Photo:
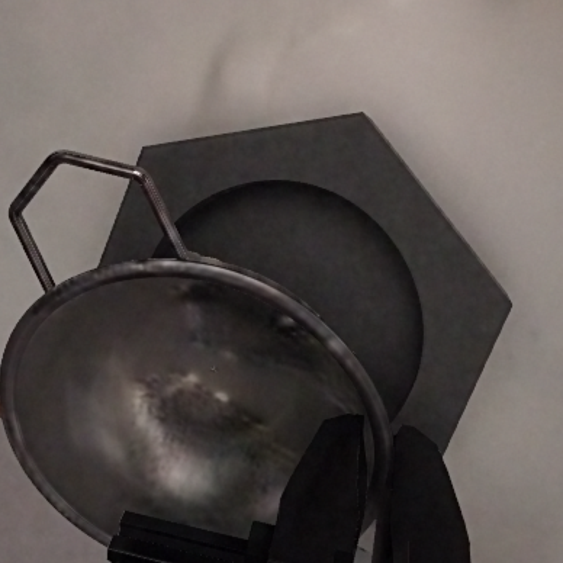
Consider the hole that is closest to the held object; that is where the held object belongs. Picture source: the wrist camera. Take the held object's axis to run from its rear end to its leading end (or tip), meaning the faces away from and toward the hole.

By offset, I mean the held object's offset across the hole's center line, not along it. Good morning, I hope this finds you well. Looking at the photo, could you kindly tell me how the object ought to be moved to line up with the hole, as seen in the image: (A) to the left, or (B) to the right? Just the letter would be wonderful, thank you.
B
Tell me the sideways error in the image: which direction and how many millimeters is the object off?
Left, 11.5 mm
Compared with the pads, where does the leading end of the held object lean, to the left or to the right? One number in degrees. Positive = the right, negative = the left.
0
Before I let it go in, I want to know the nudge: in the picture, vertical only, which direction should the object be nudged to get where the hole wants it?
Up
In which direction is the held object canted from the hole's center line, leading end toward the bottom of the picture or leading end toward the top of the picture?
Up
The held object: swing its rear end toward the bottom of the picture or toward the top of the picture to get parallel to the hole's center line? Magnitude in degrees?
Up, 23°
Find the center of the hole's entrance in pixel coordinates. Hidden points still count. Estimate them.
(273, 326)
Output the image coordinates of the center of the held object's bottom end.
(215, 368)
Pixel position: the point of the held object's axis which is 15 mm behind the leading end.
(201, 403)
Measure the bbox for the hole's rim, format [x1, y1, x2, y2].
[138, 180, 422, 471]
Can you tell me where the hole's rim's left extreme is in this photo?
(136, 320)
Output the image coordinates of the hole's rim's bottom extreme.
(272, 470)
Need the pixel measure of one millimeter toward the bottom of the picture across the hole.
3.3
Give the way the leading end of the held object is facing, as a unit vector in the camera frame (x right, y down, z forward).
[0.20, -0.44, 0.88]
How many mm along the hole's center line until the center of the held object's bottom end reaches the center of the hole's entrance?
21.7 mm
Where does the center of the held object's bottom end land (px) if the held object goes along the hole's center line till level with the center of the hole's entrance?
(236, 352)
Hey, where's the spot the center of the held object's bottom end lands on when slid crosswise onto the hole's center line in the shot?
(255, 340)
